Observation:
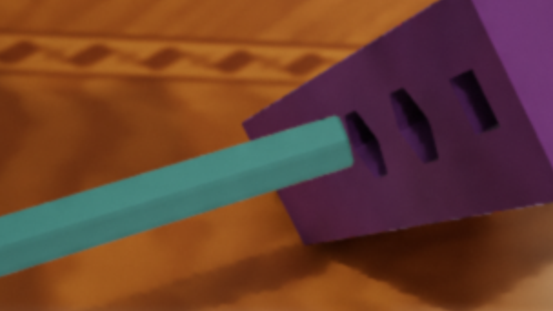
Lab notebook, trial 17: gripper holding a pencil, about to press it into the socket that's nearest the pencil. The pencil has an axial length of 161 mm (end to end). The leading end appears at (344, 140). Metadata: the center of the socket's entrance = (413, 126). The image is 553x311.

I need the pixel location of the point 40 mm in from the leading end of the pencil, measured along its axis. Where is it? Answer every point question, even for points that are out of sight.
(75, 223)
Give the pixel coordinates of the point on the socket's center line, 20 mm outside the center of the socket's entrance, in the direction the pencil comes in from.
(300, 184)
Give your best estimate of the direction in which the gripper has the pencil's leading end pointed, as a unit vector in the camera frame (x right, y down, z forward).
[0.92, -0.31, 0.25]
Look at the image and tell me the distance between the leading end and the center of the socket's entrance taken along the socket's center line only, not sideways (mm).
10.8 mm
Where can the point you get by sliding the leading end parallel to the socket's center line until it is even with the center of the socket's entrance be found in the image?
(405, 110)
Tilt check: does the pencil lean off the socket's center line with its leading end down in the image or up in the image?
Down
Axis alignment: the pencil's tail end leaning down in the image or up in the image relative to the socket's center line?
Up
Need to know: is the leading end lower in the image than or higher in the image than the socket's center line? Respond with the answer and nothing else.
Higher
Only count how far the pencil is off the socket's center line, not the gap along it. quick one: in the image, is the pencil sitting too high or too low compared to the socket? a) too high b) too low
a
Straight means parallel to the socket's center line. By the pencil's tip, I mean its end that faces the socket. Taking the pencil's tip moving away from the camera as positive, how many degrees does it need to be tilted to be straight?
9°
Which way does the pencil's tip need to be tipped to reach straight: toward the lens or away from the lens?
Away from the lens, by 9°.
